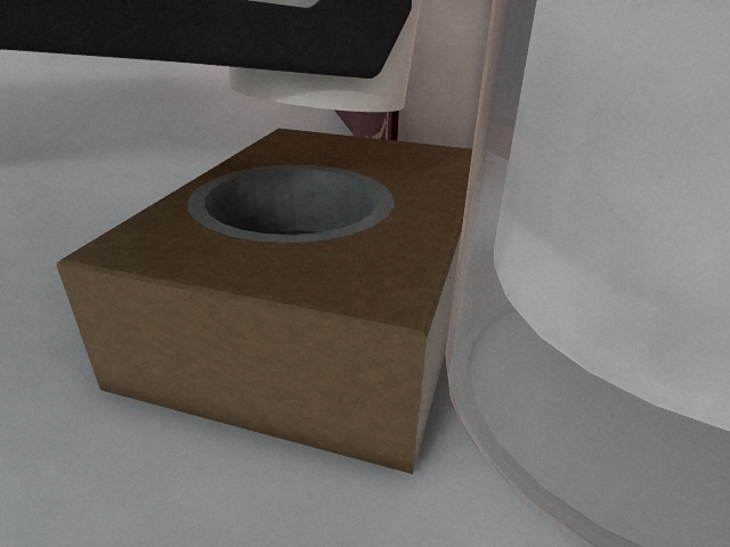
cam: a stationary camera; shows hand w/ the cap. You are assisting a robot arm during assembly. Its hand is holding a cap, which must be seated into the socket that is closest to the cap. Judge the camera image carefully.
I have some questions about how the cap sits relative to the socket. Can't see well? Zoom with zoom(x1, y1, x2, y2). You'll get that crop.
zoom(90, 0, 470, 380)
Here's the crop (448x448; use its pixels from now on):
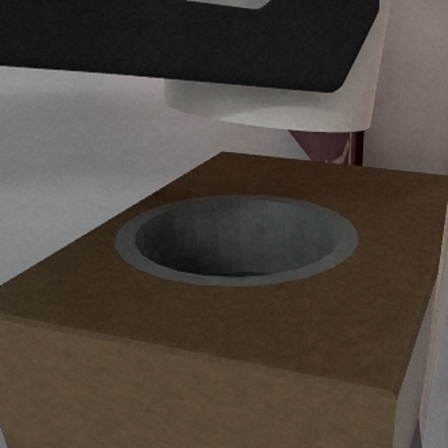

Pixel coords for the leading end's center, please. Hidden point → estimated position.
[268, 112]

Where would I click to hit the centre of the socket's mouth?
[238, 233]

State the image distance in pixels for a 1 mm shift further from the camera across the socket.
2.1

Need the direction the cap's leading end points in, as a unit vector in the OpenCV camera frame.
[-0.12, 0.89, 0.43]

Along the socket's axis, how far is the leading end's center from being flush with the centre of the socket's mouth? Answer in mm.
20 mm

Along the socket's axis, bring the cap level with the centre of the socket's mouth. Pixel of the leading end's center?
[271, 216]

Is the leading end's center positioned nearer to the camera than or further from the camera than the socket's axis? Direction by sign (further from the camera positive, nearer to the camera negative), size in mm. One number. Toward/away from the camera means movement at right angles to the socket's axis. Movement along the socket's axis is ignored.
8

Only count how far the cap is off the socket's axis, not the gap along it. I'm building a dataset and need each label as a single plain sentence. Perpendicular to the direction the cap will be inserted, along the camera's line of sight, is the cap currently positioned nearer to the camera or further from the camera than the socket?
It is positioned further from the camera.

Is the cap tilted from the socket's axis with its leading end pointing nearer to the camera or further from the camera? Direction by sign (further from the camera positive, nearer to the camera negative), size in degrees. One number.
-5

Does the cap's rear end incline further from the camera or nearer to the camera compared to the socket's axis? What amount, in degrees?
5° further
